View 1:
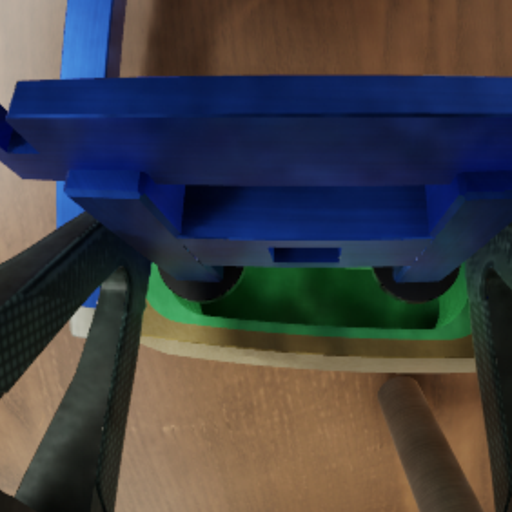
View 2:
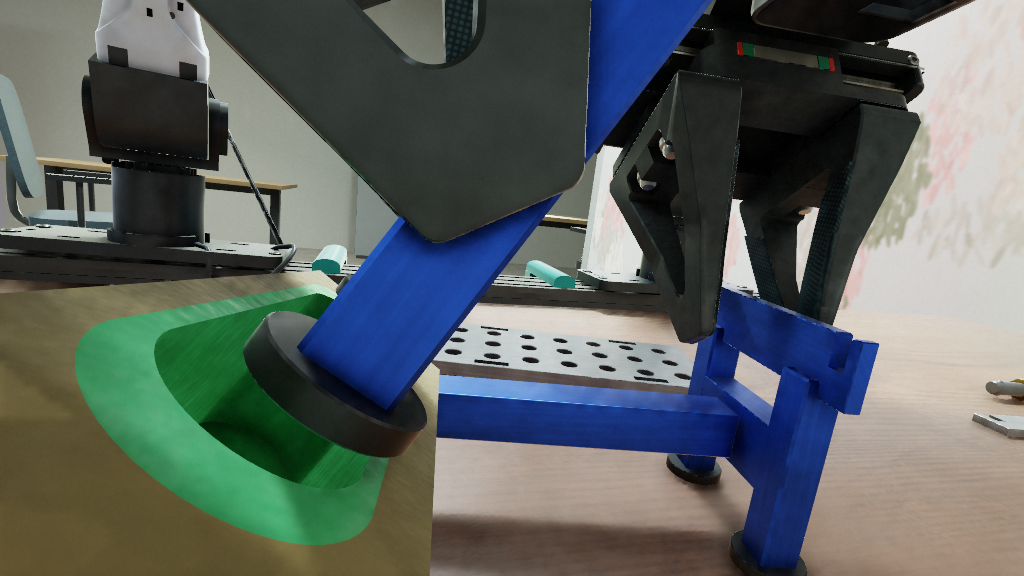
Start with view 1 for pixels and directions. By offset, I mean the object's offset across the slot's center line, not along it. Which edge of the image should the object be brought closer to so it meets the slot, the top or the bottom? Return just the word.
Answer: bottom
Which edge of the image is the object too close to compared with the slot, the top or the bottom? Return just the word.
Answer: top
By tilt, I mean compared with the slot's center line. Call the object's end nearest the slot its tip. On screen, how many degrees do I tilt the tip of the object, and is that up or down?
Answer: 4°, down
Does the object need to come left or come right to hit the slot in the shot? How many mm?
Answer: Right, 2.2 mm
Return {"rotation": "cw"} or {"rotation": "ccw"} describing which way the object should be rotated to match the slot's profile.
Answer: {"rotation": "cw"}
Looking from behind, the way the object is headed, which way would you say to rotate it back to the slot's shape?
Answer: Clockwise.
